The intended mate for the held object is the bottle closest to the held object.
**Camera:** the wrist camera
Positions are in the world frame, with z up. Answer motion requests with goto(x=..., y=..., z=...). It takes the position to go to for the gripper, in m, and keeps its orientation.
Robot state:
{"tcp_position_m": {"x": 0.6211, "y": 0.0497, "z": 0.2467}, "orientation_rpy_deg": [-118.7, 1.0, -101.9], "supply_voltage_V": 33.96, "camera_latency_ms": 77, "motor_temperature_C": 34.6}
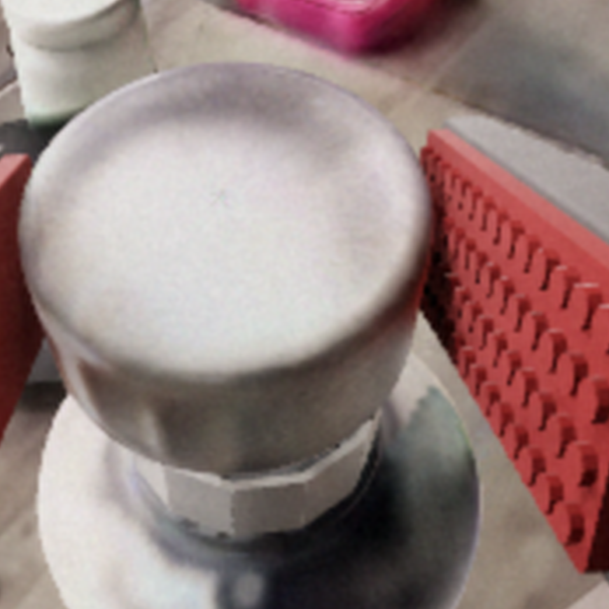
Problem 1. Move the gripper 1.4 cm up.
goto(x=0.6211, y=0.0497, z=0.2607)
